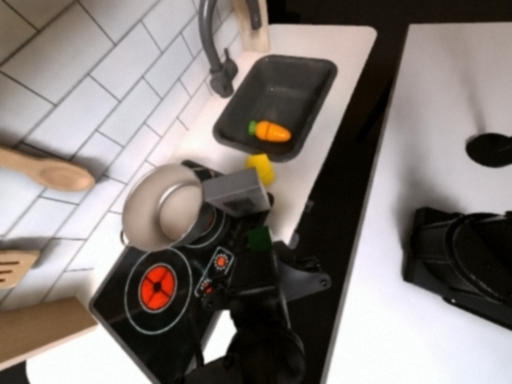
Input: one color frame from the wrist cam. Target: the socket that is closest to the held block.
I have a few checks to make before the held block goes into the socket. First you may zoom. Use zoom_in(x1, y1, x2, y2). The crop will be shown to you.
zoom_in(210, 170, 310, 270)
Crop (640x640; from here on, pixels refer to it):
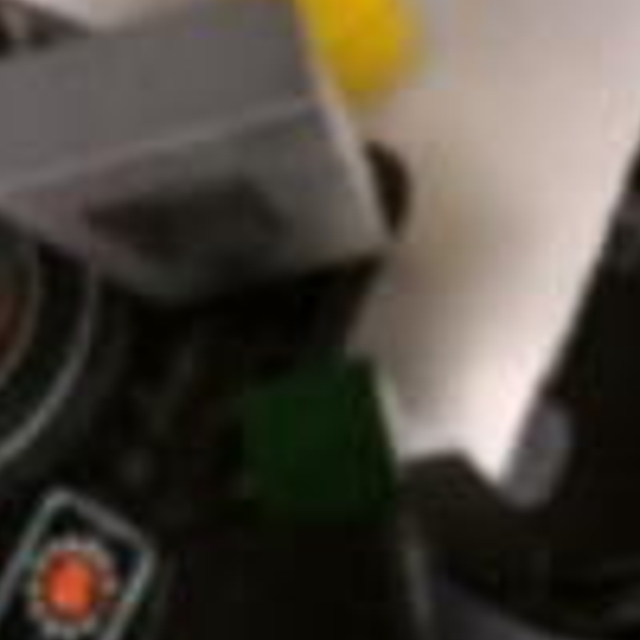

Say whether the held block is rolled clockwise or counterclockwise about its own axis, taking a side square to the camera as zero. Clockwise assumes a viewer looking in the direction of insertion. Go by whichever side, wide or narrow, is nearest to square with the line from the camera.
counterclockwise

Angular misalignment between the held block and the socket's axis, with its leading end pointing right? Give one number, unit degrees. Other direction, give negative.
0

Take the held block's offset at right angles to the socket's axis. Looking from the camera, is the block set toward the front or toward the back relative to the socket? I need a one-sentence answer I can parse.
It is set toward the back.

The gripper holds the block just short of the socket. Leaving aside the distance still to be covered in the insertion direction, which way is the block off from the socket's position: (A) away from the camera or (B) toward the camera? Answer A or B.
A

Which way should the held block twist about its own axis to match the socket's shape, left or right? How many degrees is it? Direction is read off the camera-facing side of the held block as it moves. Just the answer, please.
left, 1 deg

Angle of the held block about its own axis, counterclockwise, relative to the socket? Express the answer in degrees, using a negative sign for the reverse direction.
-1

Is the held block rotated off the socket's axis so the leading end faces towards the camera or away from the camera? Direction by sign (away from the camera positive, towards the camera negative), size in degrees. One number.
5

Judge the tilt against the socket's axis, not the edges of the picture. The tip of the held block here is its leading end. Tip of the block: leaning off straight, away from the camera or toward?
Away

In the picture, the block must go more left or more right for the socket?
More left

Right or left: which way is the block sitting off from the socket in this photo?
right

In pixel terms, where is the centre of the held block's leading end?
(321, 391)

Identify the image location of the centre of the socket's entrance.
(196, 224)

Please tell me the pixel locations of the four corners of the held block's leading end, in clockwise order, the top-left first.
(234, 388), (369, 353), (394, 394), (280, 422)

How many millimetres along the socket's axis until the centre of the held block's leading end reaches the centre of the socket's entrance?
31.3 mm

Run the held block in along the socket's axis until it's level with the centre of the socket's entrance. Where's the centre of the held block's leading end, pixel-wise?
(289, 242)

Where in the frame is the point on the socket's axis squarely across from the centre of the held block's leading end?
(225, 392)
